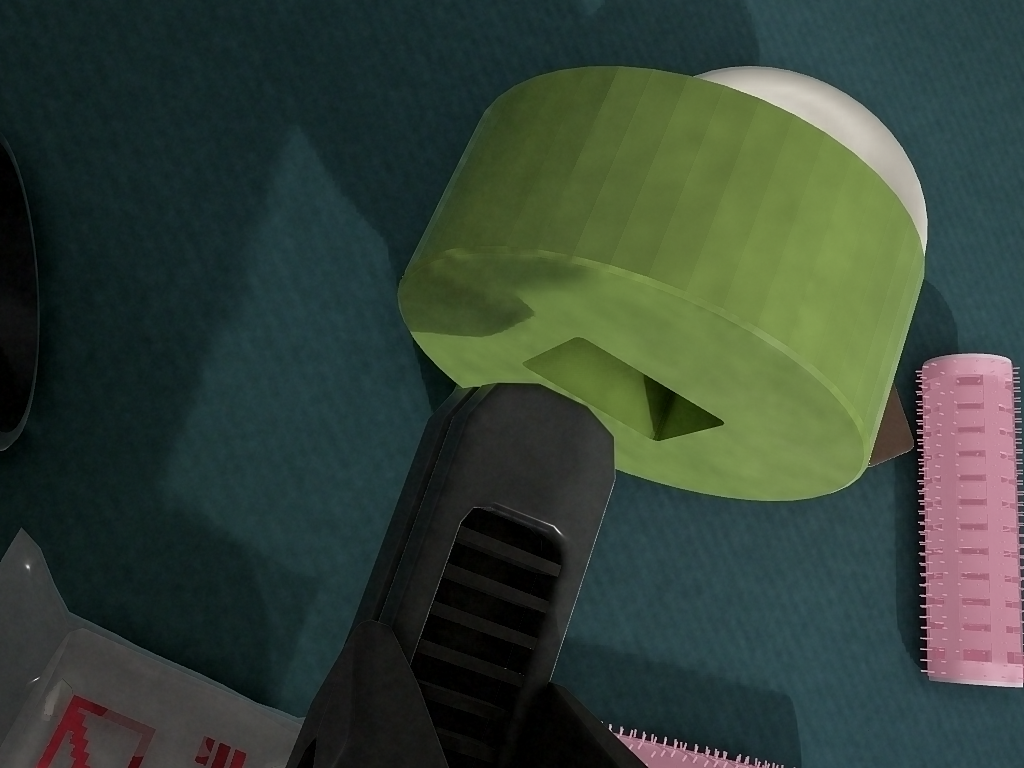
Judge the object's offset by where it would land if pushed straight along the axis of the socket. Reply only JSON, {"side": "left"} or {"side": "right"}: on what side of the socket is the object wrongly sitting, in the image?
{"side": "left"}
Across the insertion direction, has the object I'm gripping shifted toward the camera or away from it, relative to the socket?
It has shifted toward the camera.
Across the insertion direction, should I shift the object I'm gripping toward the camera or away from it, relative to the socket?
I should shift it away from the camera.
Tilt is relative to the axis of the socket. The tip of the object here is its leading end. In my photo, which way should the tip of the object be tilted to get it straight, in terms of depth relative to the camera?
Away from the camera
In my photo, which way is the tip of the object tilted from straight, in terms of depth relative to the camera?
Toward the camera
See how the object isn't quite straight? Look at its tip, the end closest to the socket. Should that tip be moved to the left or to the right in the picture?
Right
